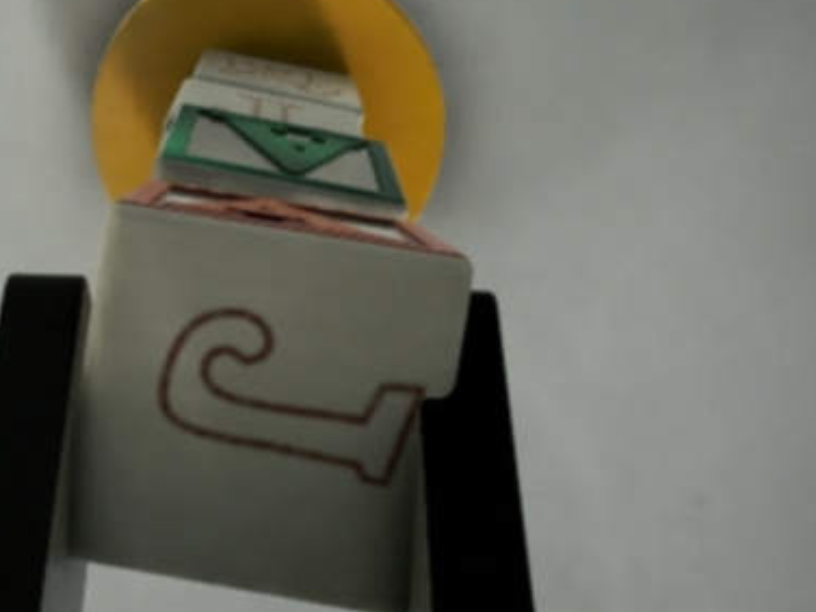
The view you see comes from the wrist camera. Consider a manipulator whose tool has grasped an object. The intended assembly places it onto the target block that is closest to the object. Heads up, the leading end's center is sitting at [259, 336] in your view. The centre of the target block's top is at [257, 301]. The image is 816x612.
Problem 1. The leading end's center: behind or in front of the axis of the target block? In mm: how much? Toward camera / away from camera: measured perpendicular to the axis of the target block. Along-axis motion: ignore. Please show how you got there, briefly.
Leading end at [259, 336], target block at [257, 301]
Gap along the axis ≈ 10.5 mm
Pushed straight on, it lands at [261, 299]
Its miss has a component of 1.9 px toward the viewer
Scale that way ≈ 7.83 px/mm
Offset = 1.9 / 7.83 = 0.2 mm
Final answer: In front, 0.2 mm
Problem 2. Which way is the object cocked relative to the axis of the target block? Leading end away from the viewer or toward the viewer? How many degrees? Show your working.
Leading end at [259, 336]
30 mm back along its center line: [261, 411]
If it were straight, that would be at [250, 490]
The difference has a component of 74.4 px toward the viewer
At about 10.92 px/mm, that's 74.4 / 10.92 = 6.8 mm
Its rear end leans asin(6.8 / 30) = 13° that way, so its leading end points away from the viewer
Final answer: Away, 13°
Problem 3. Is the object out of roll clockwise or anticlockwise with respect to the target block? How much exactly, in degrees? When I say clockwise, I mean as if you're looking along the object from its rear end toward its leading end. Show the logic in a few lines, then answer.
Across its leading end, its midline runs from [123, 313] to [397, 359]
Matched to the target block, that would run from [124, 308] to [396, 364]
So it's rolled about 2° anticlockwise
Final answer: Anticlockwise, 2°
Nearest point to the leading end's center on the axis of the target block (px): [254, 338]
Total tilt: 13°
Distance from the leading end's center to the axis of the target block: 0.5 mm
